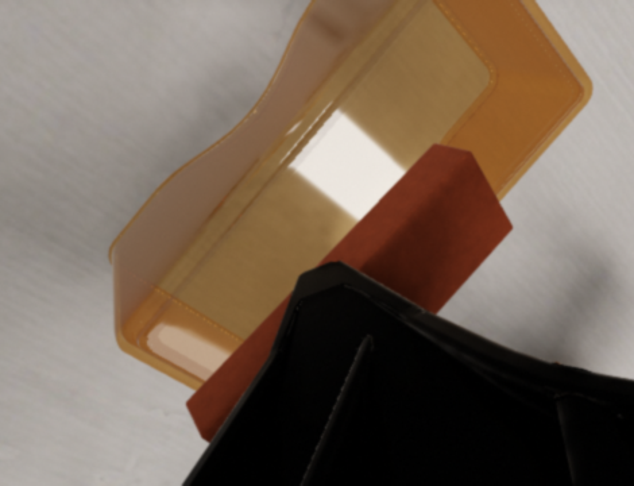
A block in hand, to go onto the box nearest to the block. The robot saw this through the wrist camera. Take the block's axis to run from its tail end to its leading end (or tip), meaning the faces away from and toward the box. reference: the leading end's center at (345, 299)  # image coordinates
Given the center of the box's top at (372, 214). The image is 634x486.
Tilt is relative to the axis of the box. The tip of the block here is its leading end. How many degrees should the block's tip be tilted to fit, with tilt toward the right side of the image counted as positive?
12°

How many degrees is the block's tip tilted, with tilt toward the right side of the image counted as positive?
-12°

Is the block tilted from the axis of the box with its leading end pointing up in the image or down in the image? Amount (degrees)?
2° down

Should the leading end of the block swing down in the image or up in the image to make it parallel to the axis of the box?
Up

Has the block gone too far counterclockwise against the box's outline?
No
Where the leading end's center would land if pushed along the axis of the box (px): (325, 271)
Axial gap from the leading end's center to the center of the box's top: 18.6 mm

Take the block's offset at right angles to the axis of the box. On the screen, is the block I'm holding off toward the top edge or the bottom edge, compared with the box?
bottom

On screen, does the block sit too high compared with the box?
No
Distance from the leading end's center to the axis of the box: 21.6 mm
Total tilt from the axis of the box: 12°
